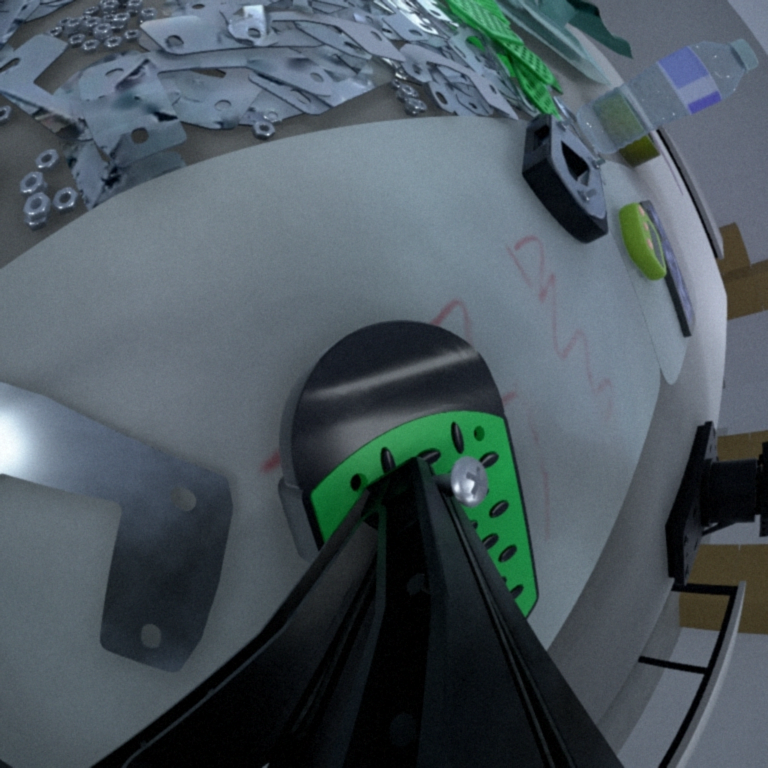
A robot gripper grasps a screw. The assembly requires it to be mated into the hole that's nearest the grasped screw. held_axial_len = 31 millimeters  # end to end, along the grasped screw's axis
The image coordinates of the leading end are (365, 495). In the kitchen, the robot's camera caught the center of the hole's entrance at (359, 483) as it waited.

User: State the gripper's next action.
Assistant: Swing the screw's back end 9° down in the image and 2° toward the camera, pivoting on its leading end. Move the screw 2.4 mm up in the image and 0.9 mm toward the camera. Then guide it straight in.
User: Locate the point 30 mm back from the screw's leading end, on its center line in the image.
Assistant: (472, 481)
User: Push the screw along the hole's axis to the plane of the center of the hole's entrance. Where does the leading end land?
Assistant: (360, 494)
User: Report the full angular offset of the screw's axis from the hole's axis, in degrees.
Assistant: 10°
